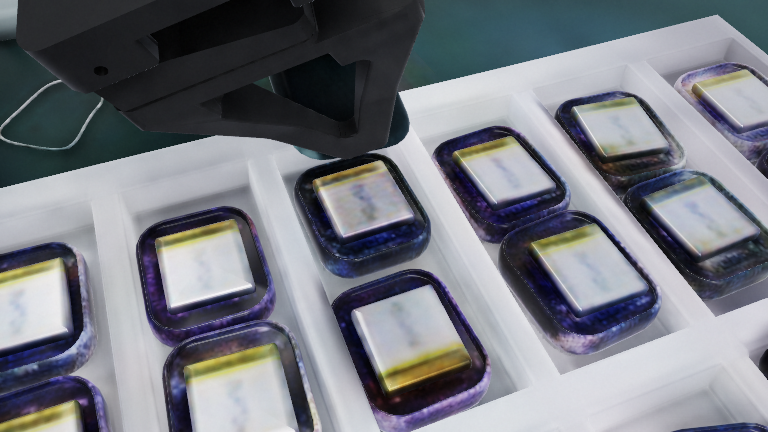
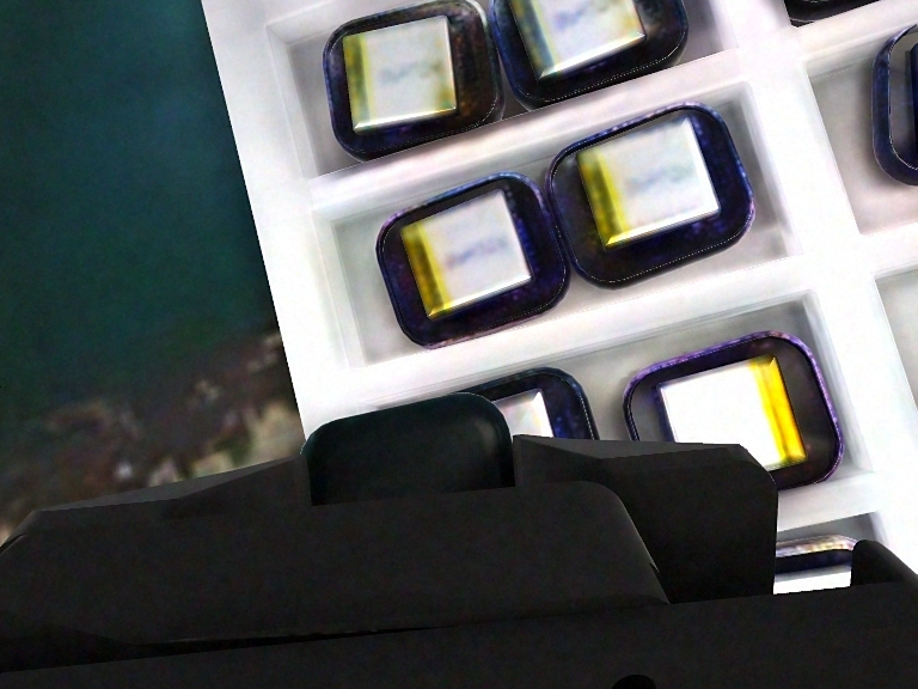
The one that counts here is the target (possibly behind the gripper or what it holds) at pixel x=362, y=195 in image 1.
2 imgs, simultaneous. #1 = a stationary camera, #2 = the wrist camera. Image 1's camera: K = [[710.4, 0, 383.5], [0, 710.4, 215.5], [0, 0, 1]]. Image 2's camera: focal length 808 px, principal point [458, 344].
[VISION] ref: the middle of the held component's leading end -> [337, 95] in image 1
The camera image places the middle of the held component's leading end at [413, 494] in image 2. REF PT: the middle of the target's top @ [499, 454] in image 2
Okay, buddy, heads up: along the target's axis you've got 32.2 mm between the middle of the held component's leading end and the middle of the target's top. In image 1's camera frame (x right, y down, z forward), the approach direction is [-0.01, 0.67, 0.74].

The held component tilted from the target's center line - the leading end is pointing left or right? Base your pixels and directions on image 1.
left
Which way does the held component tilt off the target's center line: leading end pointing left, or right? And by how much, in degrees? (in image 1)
left, 6.1 deg
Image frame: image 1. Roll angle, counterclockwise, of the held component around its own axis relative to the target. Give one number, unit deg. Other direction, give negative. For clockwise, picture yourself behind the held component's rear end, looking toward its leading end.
-3.1
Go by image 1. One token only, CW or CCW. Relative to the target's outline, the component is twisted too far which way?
CW
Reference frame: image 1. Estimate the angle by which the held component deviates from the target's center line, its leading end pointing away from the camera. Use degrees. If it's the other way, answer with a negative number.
+12.1
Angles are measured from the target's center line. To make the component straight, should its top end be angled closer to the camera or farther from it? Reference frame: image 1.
It should be angled farther from the camera.
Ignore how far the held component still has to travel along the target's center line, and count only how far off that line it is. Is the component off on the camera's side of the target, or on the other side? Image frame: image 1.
the other side
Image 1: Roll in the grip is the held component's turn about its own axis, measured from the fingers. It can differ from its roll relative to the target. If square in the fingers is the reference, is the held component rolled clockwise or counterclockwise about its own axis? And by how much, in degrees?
counterclockwise, 7.3 deg
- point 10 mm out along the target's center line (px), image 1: [362, 174]
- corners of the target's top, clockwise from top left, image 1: [310, 178], [382, 157], [416, 213], [340, 237]
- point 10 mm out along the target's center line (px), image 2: [493, 458]
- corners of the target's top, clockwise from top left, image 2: [430, 419], [540, 386], [571, 492], [459, 522]
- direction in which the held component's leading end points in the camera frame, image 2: [-0.02, 0.15, 0.99]
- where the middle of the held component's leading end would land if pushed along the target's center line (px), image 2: [445, 478]
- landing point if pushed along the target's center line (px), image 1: [341, 168]
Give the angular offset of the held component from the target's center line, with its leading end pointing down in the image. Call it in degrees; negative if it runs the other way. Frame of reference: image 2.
+5.4
